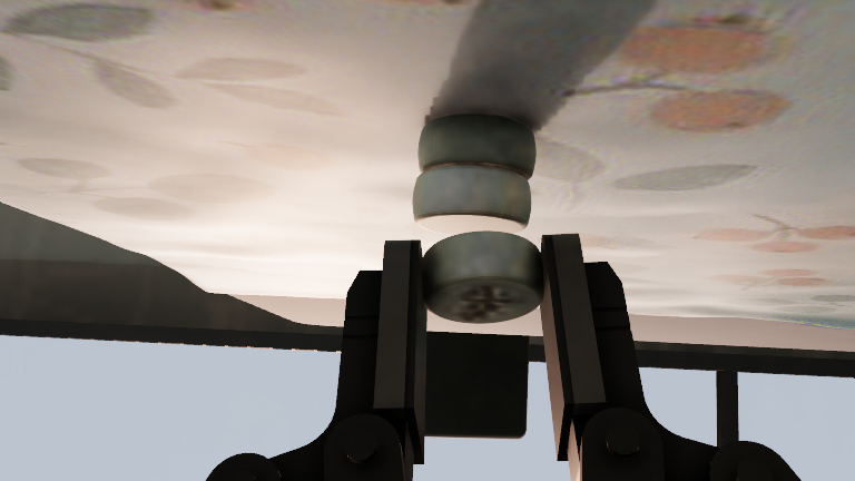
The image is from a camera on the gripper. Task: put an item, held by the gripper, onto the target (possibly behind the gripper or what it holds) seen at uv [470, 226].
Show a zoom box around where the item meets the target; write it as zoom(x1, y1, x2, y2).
zoom(370, 120, 640, 390)
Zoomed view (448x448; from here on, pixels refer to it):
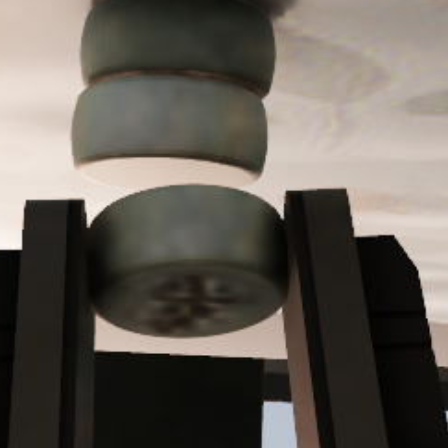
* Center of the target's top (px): (167, 176)
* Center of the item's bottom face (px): (184, 227)
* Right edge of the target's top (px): (263, 180)
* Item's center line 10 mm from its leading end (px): (188, 303)
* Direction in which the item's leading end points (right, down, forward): [-0.02, -0.88, 0.47]
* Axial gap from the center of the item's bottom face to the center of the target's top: 7 mm
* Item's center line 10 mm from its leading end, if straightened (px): (181, 309)
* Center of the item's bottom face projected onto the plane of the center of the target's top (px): (187, 169)

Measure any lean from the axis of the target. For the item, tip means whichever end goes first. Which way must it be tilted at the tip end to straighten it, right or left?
right

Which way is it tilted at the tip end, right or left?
left

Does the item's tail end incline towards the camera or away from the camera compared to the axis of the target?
Towards

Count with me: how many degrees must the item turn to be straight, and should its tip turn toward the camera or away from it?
17 degrees, toward the camera.

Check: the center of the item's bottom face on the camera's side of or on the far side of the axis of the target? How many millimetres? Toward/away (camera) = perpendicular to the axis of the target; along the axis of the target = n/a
5 mm to the camera's side

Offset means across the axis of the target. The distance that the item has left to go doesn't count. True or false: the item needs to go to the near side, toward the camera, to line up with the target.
False
